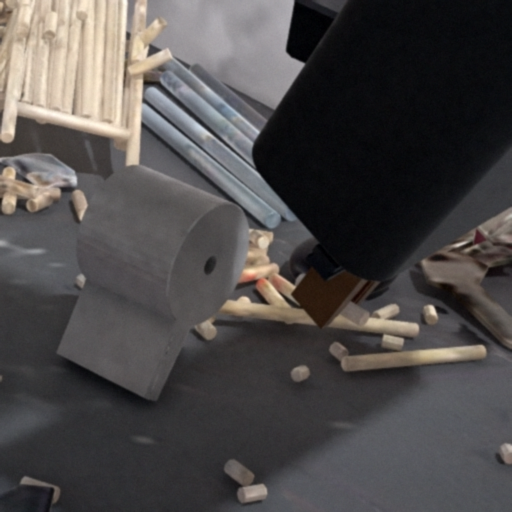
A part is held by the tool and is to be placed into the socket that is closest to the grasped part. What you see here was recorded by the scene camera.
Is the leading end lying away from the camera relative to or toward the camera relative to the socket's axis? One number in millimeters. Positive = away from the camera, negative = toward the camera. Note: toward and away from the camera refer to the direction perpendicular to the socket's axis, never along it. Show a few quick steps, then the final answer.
Leading end at (299, 280), socket at (210, 265)
Gap along the axis ≈ 29.1 mm
Pushed straight in, it lands at (219, 245)
Its miss has a component of 0.2 px away from the camera
Scale that way ≈ 1.75 px/mm
Offset = 0.2 / 1.75 = 0.1 mm
Final answer: 0.1
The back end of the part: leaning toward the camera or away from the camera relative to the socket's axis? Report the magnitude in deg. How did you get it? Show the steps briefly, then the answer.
Leading end at (299, 280)
20 mm back along its center line: (355, 313)
If it were straight, that would be at (357, 305)
The difference has a component of 1.5 px away from the camera
At about 1.54 px/mm, that's 1.5 / 1.54 = 1.0 mm
Its back end leans asin(1.0 / 20) = 3° that way, so its leading end points toward the camera
Final answer: 3° away
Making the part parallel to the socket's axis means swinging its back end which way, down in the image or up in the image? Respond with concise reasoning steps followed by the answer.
Leading end at (299, 280)
20 mm back along its center line: (355, 313)
If it were straight, that would be at (357, 305)
The difference has a component of 8.6 px down in the image
At about 3.58 px/mm, that's 8.6 / 3.58 = 2.4 mm
Its back end leans asin(2.4 / 20) = 7° that way, so its leading end points up in the image
Final answer: up
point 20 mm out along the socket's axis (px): (264, 289)
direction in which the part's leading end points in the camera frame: [-0.77, -0.46, 0.45]
